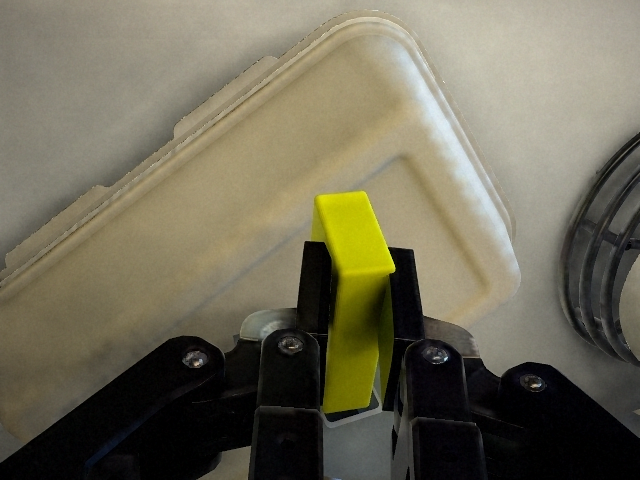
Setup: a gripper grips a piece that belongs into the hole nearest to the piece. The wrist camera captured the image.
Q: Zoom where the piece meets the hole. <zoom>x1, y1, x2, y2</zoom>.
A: <zoom>170, 180, 470, 480</zoom>
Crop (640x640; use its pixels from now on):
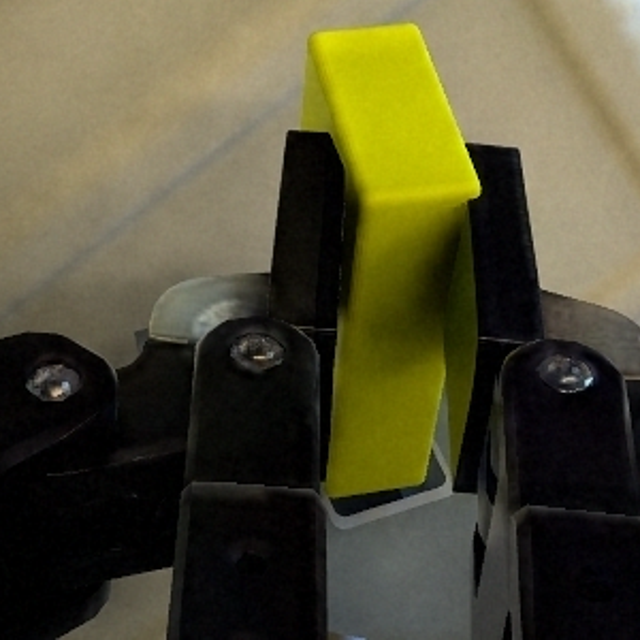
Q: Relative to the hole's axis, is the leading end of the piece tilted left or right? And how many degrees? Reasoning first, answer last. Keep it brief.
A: Leading end at (351, 408)
50 mm back along its center line: (384, 155)
If it were straight, that would be at (380, 174)
The difference has a component of 2.1 px right
At about 8.48 px/mm, that's 2.1 / 8.48 = 0.2 mm
Its tail end leans asin(0.2 / 50) = 0° that way
Answer: 0°
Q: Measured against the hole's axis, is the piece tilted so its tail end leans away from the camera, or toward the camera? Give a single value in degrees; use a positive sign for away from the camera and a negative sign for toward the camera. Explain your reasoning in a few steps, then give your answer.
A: If it were straight, the piece would be seen about 33° from end-on
It's seen about 37° from end-on
Its tail end leans 37 - 33 = 4° away from the camera, so its leading end points toward the camera
Answer: 4
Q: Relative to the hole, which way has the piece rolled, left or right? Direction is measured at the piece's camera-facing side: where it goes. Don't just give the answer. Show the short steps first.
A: Across its leading end, its midline runs from (302, 414) to (399, 401)
Matched to the hole, that would run from (304, 421) to (397, 395)
So it's rolled about 9° left
Answer: Left
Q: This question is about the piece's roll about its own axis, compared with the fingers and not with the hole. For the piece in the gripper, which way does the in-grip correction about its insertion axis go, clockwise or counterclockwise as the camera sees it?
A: clockwise
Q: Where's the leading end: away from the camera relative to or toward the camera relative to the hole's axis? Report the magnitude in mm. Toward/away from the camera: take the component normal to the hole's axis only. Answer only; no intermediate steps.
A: Toward, 1.5 mm
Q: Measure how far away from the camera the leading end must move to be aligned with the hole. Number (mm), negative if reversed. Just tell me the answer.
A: 1.5
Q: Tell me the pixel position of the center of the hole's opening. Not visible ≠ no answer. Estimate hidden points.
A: (351, 408)
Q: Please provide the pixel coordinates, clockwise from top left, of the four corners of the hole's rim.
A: (260, 336), (364, 307), (449, 484), (338, 519)
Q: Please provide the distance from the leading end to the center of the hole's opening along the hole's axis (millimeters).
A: 2.3 mm
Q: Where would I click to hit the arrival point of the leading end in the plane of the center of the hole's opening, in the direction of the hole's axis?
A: (350, 417)
